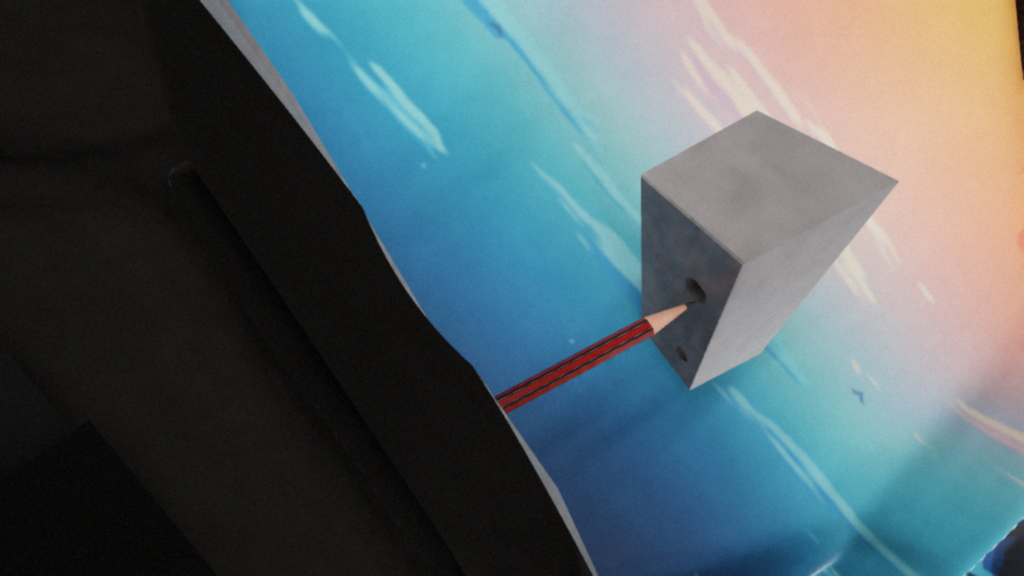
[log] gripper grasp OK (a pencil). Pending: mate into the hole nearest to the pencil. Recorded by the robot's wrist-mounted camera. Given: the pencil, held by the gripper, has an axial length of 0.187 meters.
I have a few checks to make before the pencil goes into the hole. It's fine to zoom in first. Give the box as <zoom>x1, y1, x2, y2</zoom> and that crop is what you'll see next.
<zoom>600, 240, 720, 360</zoom>
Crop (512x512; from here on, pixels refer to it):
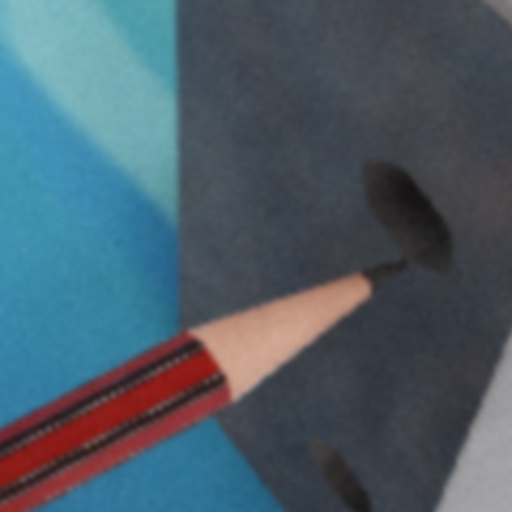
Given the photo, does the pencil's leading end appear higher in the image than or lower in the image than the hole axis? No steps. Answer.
Lower
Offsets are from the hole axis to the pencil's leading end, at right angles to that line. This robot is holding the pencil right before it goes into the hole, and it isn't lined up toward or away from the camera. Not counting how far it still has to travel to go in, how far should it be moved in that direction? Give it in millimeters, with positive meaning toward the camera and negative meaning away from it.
+2 mm
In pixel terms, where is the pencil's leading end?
[407, 260]
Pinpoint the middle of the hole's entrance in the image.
[406, 216]
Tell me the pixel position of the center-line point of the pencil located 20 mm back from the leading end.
[196, 373]
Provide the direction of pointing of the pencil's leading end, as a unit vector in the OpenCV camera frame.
[0.88, -0.48, -0.03]
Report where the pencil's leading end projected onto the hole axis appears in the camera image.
[395, 222]
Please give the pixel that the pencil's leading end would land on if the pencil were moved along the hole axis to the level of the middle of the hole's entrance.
[419, 254]
